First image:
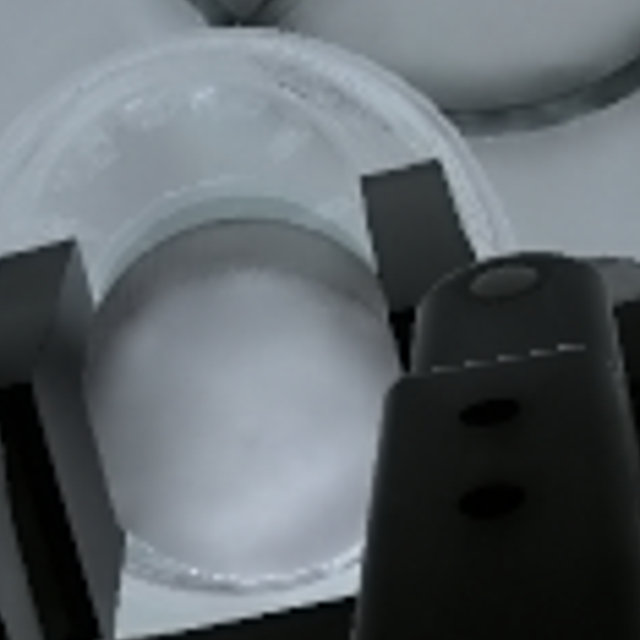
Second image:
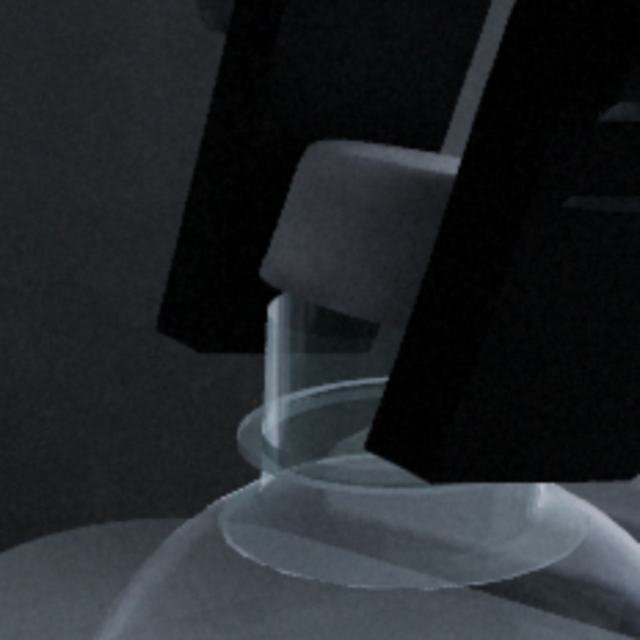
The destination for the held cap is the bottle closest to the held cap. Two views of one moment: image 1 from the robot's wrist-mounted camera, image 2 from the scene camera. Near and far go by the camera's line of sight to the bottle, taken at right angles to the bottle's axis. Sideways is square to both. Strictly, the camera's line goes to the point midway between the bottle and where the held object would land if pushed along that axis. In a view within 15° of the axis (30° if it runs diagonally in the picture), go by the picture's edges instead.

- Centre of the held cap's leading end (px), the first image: [248, 373]
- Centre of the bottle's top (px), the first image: [245, 355]
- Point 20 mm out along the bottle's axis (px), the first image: [257, 383]
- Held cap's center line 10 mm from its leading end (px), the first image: [251, 426]
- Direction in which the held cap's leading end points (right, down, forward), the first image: [0.03, -0.27, 0.96]
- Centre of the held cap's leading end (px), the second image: [419, 306]
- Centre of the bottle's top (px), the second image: [402, 422]
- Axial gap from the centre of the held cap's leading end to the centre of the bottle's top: 10.5 mm
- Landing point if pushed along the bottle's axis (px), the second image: [407, 422]
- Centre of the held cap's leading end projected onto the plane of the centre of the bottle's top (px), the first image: [242, 359]
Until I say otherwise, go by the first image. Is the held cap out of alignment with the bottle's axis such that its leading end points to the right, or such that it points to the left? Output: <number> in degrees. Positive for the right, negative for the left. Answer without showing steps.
2
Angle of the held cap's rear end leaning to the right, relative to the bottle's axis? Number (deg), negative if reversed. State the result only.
-2
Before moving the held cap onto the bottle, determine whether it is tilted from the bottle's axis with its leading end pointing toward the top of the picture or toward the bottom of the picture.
Up
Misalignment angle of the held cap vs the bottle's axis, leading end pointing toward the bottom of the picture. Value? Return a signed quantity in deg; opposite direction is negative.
-17
